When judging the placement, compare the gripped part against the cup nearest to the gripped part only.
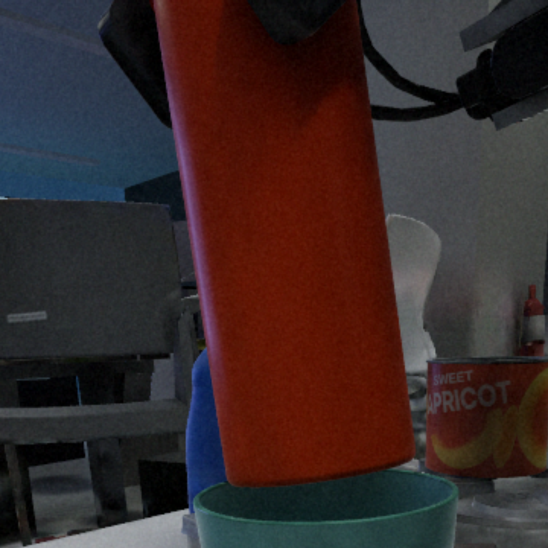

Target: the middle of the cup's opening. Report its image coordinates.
(325, 490)
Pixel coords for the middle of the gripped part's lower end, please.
(321, 471)
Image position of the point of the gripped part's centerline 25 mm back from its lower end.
(302, 334)
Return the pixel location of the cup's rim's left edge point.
(200, 495)
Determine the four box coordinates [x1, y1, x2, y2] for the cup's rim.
[198, 468, 450, 521]
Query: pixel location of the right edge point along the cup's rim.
(450, 485)
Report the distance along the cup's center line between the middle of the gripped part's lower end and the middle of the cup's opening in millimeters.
3.7 mm
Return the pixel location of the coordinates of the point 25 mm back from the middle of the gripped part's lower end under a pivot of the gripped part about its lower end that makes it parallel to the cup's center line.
(316, 332)
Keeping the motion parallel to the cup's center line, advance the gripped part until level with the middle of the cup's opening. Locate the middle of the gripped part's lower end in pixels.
(322, 490)
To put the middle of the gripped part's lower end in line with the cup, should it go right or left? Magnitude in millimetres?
0.4 mm right
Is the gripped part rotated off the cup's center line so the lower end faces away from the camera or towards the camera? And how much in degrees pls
4° towards
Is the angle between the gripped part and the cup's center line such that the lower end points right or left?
Right
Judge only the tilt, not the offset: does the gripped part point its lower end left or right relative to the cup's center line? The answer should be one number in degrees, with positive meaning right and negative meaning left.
6
